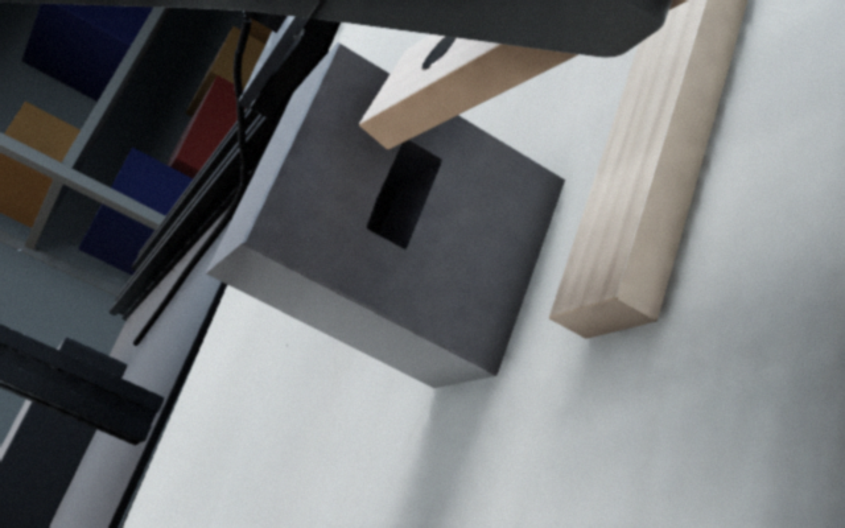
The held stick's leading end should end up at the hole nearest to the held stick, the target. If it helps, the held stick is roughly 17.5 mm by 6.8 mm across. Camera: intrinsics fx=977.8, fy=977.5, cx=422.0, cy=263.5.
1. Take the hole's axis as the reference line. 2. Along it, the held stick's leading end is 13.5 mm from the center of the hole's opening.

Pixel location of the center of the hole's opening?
x=404, y=192
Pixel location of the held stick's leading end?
x=396, y=99
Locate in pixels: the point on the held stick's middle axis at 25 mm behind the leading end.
x=484, y=49
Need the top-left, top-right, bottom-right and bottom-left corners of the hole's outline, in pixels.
x=403, y=136, x=442, y=159, x=406, y=250, x=364, y=227
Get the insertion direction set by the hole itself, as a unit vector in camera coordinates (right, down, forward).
[-0.42, 0.20, 0.88]
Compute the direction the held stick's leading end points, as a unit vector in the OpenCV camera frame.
[-0.53, 0.15, 0.83]
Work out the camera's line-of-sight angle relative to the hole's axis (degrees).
29°
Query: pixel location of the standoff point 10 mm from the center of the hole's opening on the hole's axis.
x=428, y=177
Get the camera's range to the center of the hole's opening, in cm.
17.5 cm
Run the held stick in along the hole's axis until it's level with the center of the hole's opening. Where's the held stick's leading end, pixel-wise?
x=366, y=126
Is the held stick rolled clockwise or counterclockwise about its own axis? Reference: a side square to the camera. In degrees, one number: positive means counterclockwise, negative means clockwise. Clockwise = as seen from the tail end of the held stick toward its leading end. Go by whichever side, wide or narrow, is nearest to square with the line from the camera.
23
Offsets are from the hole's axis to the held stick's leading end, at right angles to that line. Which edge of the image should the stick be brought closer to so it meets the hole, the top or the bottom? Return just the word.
bottom
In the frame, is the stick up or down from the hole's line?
It's up from the line in the frame.
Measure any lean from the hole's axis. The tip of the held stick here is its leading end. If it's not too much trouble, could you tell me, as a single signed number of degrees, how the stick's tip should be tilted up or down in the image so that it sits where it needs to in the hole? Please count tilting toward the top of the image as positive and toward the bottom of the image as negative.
-2°
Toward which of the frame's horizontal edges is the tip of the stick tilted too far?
Toward the top edge
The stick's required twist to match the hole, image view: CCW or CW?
CCW
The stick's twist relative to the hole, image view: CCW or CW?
CW
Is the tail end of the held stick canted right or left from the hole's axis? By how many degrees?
right, 7°
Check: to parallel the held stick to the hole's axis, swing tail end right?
no
